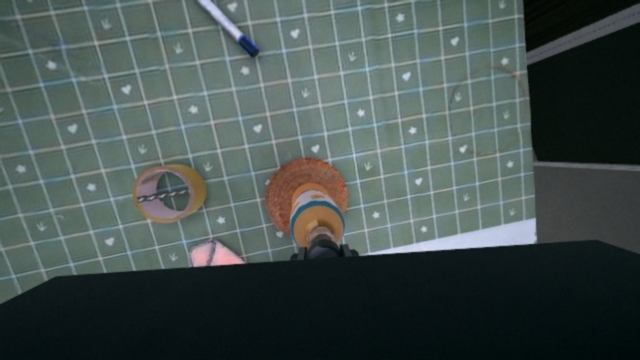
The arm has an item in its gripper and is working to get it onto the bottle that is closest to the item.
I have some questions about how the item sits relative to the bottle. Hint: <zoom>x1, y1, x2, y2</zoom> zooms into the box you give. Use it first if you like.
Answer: <zoom>260, 190, 360, 290</zoom>
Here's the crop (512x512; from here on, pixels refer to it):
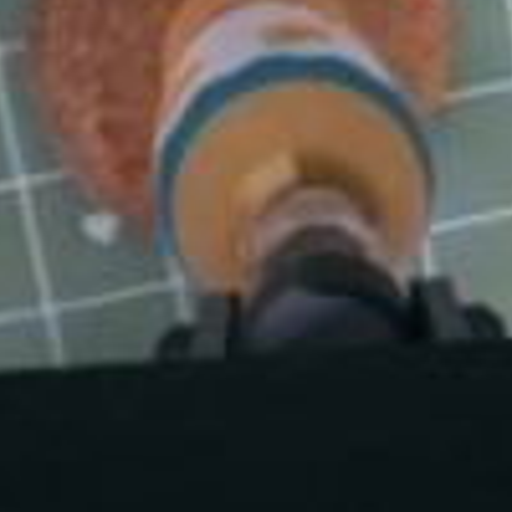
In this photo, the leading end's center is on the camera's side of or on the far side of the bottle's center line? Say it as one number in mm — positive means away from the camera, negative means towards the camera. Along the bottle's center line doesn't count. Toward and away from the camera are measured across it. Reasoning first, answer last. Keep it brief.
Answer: Leading end at [327, 325], bottle at [319, 279]
Gap along the axis ≈ 5.1 mm
Pushed straight on, it lands at [324, 312]
Its miss has a component of 33.2 px away from the camera
Scale that way ≈ 5.24 px/mm
Offset = 33.2 / 5.24 = 6.3 mm
Answer: +6.3
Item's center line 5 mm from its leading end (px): [329, 339]
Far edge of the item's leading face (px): [347, 400]
